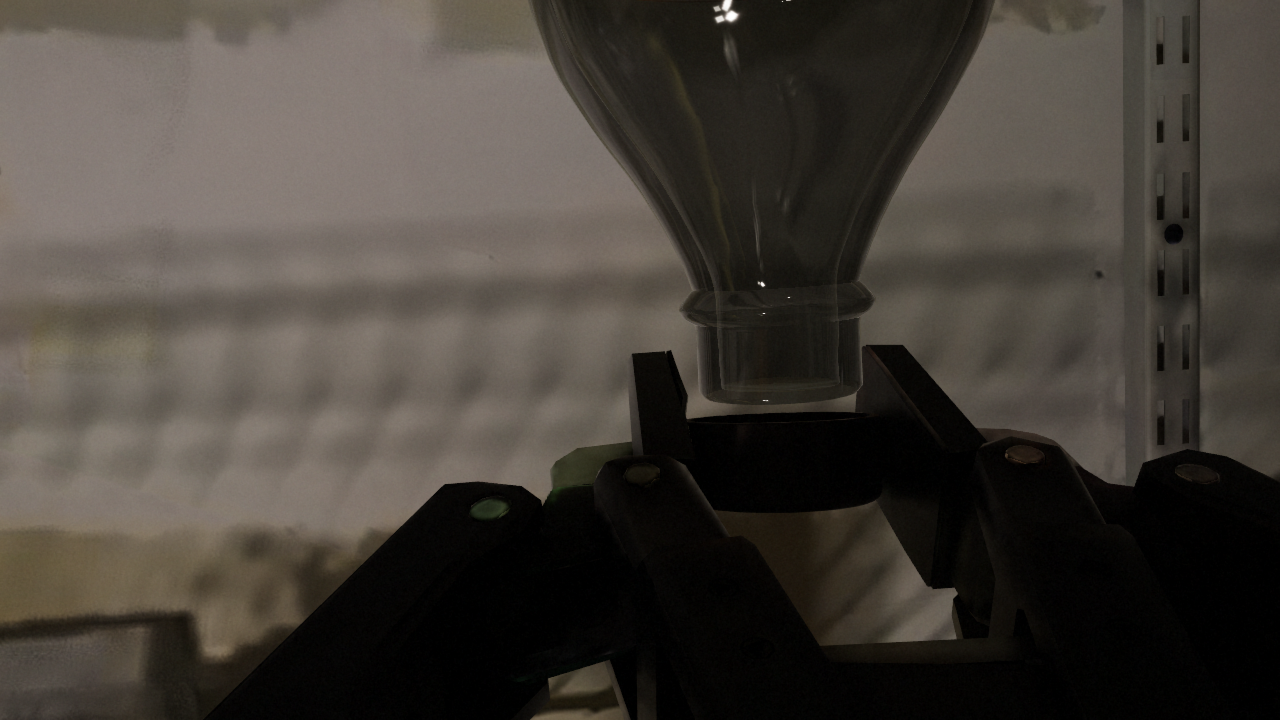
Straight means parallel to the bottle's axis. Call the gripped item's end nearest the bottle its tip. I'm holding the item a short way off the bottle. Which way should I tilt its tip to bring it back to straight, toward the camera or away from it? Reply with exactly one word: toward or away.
toward
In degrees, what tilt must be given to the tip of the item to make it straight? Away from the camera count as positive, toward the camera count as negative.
-6°
